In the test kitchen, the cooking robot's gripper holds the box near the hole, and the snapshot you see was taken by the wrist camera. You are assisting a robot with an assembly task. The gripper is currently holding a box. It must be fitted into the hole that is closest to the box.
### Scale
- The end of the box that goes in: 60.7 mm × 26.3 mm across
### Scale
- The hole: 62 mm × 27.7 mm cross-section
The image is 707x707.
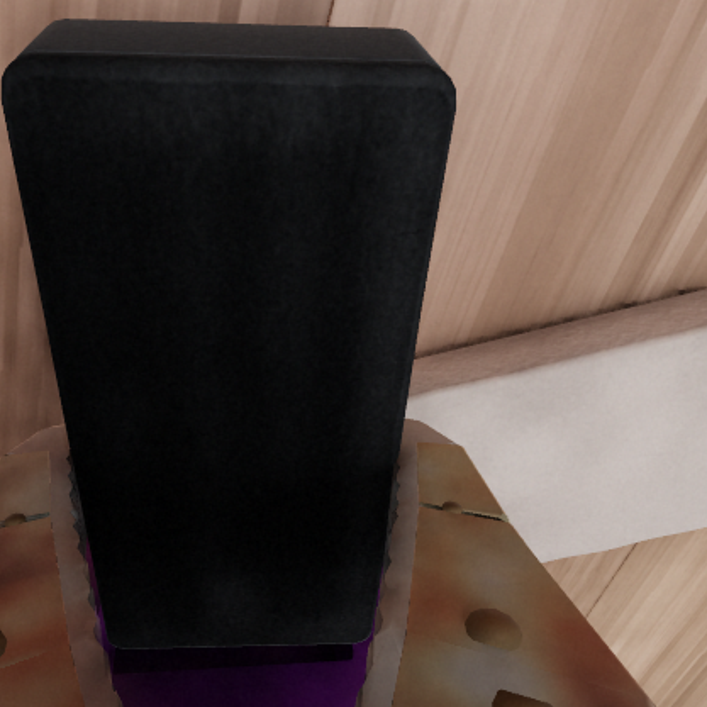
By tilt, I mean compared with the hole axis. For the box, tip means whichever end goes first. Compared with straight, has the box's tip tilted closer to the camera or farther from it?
Farther from the camera.
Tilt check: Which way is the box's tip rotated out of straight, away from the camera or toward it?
The tip is rotated 3° away from the camera.
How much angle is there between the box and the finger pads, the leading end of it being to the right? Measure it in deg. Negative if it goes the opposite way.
0
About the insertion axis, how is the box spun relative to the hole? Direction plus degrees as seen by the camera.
CW 2°
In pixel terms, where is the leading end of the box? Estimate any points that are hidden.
(241, 600)
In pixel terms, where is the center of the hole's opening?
(222, 616)
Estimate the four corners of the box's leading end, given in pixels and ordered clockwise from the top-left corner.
(129, 559), (351, 554), (366, 646), (115, 653)
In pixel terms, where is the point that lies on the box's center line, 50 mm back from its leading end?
(240, 453)
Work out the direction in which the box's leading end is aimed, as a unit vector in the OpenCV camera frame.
[-0.02, 0.82, 0.57]
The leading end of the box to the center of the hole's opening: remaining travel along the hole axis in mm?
6.0 mm
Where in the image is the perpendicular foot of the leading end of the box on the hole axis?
(222, 600)
